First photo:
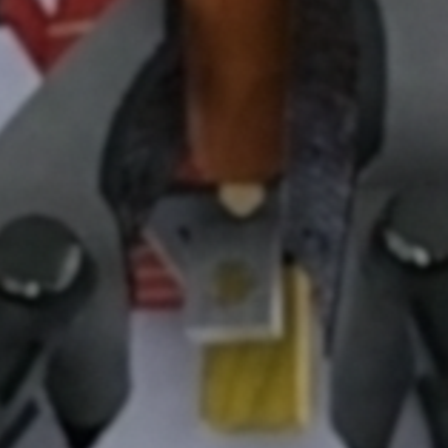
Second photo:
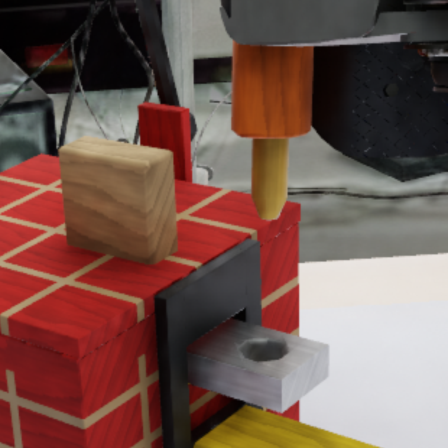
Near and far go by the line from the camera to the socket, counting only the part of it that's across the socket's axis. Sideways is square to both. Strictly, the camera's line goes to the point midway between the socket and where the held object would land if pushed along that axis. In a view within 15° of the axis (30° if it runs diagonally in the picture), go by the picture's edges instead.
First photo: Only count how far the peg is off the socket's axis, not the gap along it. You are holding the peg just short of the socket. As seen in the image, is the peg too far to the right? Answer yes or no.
Yes
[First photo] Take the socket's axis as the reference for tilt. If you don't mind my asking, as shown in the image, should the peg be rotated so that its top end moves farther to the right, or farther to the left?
Its top end should move 13° farther to the left.
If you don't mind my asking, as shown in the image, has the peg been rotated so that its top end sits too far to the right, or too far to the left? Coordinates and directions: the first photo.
Its top end sits 13° too far to the right.
